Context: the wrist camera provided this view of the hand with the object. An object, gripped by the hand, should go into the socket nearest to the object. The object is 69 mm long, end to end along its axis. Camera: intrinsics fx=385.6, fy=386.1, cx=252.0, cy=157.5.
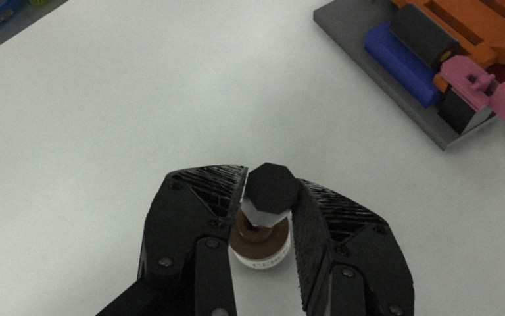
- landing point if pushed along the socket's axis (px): x=255, y=223
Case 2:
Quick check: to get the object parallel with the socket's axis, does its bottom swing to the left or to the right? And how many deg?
right, 10°
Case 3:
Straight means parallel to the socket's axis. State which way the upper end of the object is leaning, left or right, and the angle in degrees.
Right, 10 degrees
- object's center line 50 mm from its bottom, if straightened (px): x=244, y=189
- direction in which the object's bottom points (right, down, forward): [-0.10, 0.37, 0.92]
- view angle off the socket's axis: 20°
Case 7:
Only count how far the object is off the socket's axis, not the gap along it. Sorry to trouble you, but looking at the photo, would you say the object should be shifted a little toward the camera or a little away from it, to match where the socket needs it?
away
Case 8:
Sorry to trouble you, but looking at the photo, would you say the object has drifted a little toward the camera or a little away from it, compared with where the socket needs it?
toward
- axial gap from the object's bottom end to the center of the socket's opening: 0.8 mm
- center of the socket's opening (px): x=254, y=219
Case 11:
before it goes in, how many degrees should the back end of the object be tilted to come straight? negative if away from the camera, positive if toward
-9°
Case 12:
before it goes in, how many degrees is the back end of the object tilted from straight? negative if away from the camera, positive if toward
+9°
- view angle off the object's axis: 14°
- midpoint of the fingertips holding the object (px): x=269, y=182
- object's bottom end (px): x=255, y=223
